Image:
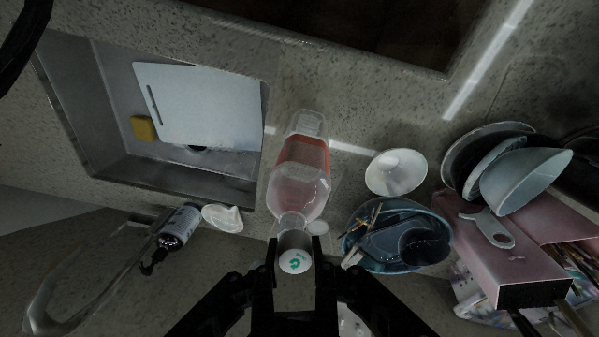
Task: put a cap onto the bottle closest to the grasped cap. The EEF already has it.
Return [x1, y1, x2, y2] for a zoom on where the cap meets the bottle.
[250, 190, 350, 290]
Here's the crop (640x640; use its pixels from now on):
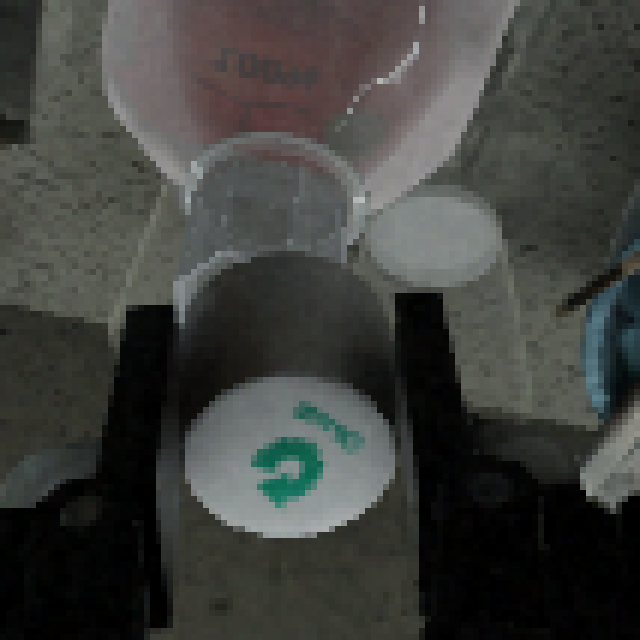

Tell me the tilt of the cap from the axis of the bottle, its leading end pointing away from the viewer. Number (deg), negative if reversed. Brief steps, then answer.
If it were straight, the cap would be seen about 55° from end-on
It's seen about 41° from end-on
Its back end leans 55 - 41 = 14° toward the viewer, so its leading end points away from the viewer
Answer: 14

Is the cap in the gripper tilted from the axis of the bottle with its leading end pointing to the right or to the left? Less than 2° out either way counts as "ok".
left
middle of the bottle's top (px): (256, 309)
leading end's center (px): (285, 339)
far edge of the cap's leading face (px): (275, 423)
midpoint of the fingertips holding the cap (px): (286, 354)
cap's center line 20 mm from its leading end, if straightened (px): (269, 462)
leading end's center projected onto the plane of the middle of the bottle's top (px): (289, 309)
